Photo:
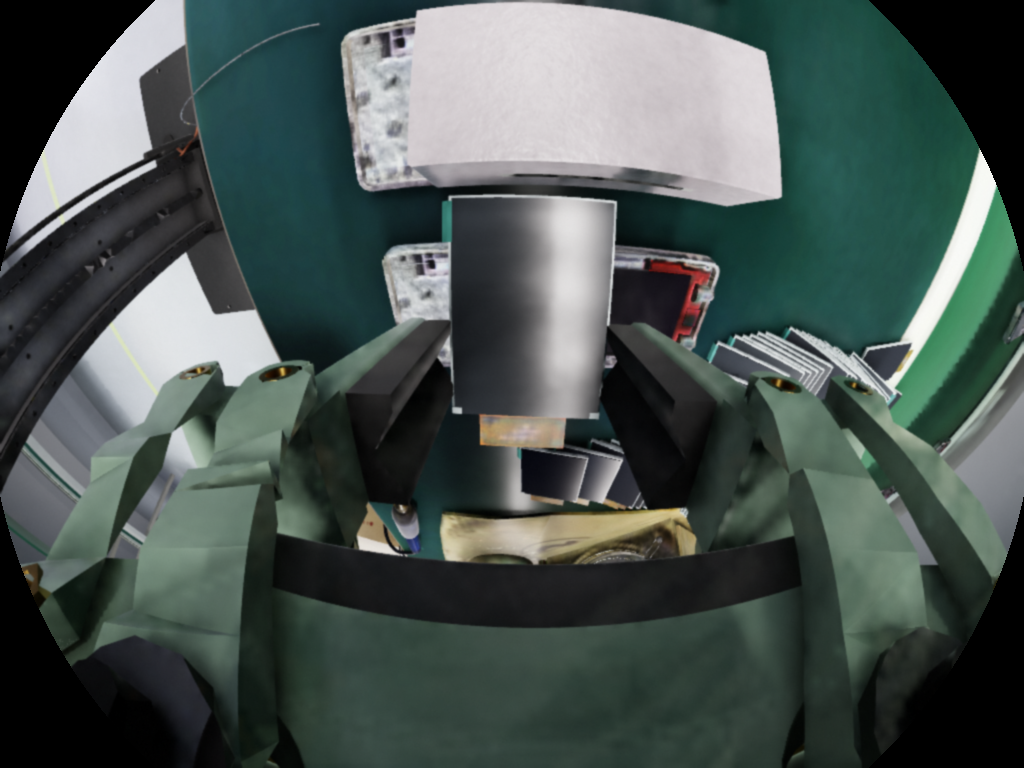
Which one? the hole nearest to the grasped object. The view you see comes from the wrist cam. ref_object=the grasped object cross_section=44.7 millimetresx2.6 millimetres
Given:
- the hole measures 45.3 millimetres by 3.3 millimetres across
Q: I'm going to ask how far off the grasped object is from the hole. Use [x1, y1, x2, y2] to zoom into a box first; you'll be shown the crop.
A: [260, 50, 830, 620]
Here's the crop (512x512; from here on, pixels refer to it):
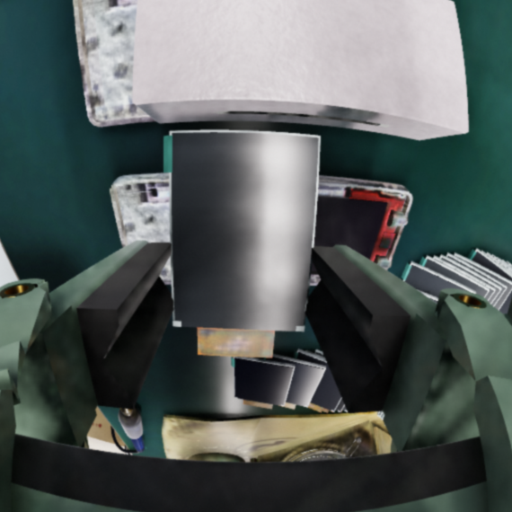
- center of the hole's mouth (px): (305, 115)
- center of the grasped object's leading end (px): (241, 129)
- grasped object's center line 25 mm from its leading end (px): (240, 215)
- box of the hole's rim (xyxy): [223, 111, 379, 125]
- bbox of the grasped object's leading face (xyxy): [163, 129, 319, 134]
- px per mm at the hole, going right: 3.6
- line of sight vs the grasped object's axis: 81°
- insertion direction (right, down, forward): [0.00, -0.94, -0.34]
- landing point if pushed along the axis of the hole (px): (241, 114)
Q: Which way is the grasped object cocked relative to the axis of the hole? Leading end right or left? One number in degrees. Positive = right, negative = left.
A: 1
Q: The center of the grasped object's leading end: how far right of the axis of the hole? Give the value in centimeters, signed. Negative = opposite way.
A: -1.79
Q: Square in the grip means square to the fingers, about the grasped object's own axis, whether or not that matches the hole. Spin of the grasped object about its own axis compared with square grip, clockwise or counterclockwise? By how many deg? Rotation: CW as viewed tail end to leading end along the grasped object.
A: 2° counterclockwise
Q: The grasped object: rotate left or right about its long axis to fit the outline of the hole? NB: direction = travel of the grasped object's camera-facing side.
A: right
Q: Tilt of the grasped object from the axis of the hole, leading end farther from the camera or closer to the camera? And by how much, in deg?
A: 1° closer
